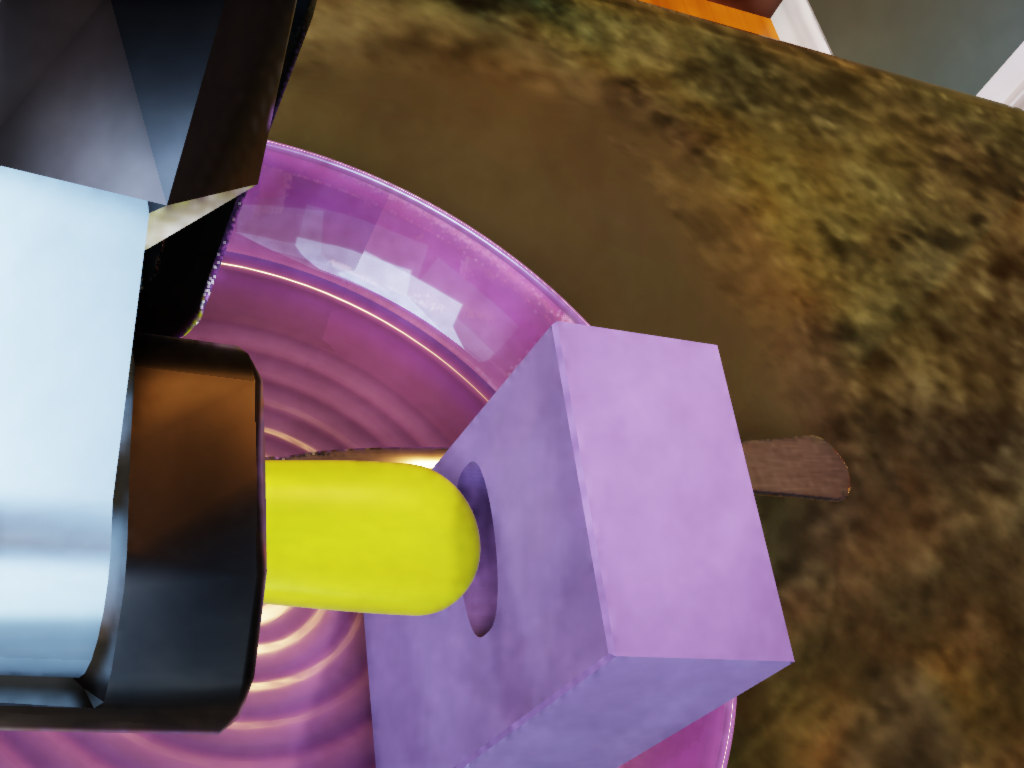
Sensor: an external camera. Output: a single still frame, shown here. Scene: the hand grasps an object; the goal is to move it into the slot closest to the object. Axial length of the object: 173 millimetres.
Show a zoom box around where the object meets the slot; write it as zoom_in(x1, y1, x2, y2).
zoom_in(240, 350, 640, 750)
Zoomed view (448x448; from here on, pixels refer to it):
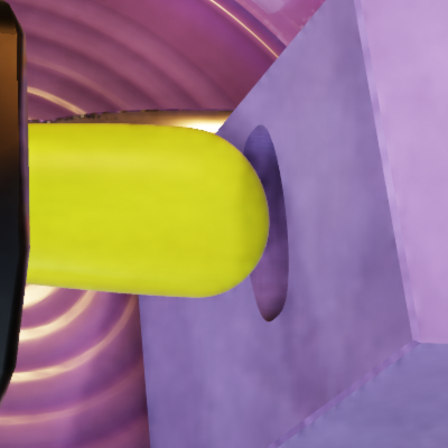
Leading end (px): x=266, y=213
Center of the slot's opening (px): x=264, y=220
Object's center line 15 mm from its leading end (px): x=158, y=207
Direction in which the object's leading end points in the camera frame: [0.91, 0.10, 0.41]
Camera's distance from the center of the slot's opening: 20.4 cm
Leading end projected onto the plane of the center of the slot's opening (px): x=275, y=214
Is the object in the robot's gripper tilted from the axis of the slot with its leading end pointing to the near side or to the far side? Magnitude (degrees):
1° to the near side
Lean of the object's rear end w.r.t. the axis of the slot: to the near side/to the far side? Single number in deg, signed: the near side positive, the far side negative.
-1
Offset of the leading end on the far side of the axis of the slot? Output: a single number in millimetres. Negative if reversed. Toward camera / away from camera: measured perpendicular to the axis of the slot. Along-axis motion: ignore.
-3.6
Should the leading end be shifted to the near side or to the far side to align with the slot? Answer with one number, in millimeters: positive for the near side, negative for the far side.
-3.6
